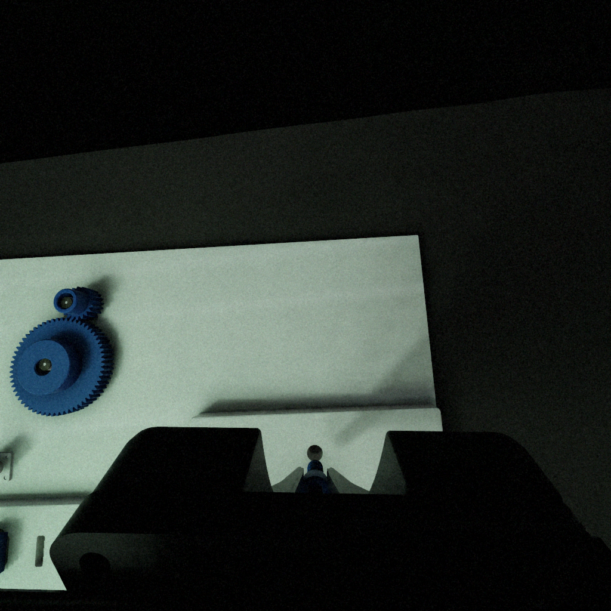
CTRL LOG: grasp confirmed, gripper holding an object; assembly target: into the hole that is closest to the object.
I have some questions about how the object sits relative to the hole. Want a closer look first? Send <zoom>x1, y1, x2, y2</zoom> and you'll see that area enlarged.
<zoom>280, 430, 380, 530</zoom>
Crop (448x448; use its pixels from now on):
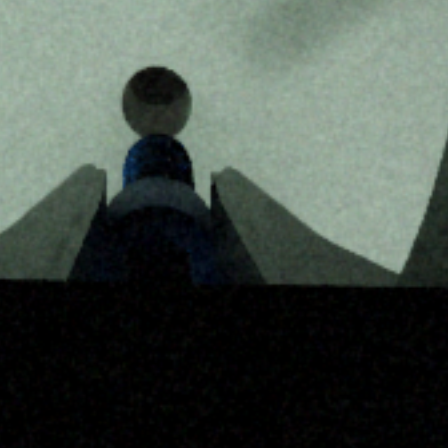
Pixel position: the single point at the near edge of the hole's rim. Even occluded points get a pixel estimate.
(158, 66)
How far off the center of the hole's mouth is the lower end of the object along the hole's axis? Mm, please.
17.6 mm
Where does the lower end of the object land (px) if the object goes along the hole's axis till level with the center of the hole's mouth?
(159, 120)
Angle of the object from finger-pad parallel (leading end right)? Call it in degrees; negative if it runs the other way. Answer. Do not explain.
1
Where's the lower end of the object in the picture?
(157, 168)
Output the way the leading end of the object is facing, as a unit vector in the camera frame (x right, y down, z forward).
[0.04, 0.15, 0.99]
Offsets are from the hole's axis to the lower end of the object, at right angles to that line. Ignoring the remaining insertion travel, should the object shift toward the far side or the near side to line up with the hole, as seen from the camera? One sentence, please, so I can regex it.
It should shift toward the near side.
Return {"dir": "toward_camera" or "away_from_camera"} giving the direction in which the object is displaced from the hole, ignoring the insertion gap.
{"dir": "away_from_camera"}
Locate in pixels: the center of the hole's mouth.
(156, 103)
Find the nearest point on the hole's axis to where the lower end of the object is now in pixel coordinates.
(155, 149)
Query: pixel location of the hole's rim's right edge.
(191, 105)
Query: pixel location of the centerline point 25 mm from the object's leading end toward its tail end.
(156, 258)
